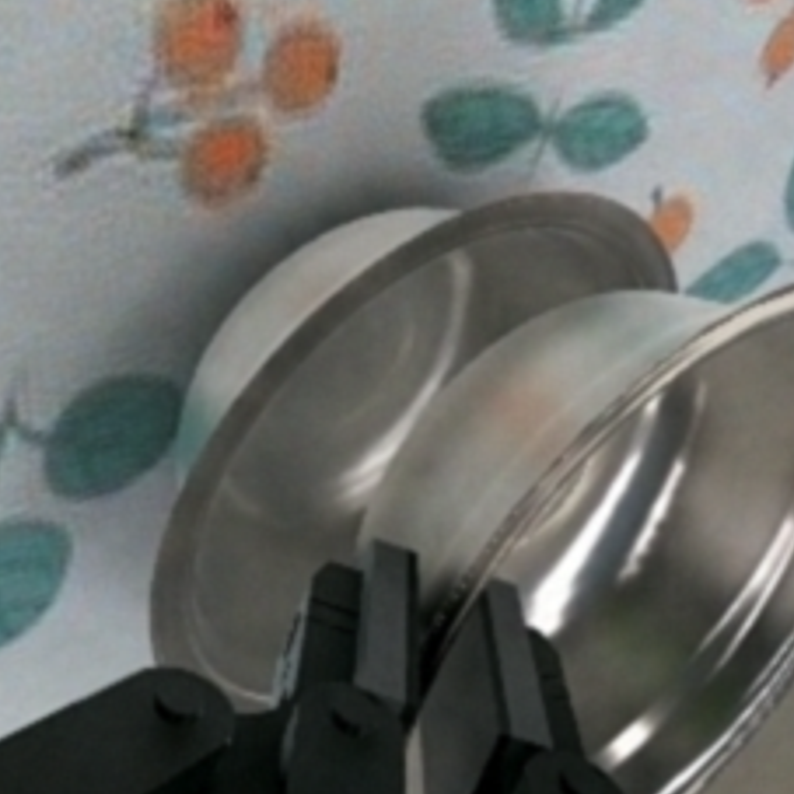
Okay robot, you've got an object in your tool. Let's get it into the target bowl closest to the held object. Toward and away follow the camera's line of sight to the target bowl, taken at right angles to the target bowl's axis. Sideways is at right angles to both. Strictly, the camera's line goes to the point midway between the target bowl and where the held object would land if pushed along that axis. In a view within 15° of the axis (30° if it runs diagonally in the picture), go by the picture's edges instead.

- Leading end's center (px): [514, 469]
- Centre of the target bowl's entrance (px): [452, 477]
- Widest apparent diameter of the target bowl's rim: 594 px
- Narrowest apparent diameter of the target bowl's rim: 316 px
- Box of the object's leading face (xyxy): [362, 311, 642, 620]
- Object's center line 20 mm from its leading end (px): [584, 533]
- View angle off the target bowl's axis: 58 degrees
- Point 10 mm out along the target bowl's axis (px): [482, 507]
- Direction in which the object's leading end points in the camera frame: [-0.61, -0.41, 0.68]
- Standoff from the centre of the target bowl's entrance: 13.9 mm
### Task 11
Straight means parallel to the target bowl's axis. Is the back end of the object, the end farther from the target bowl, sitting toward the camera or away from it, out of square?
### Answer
Toward the camera
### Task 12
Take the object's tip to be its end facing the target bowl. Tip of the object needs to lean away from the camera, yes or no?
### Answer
No
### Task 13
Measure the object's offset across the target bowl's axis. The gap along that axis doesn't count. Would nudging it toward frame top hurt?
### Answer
Yes
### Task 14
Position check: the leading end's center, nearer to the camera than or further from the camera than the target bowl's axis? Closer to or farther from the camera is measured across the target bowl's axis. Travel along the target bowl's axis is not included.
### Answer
Nearer
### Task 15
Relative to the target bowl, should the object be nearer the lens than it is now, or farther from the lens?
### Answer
Farther
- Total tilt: 2 degrees
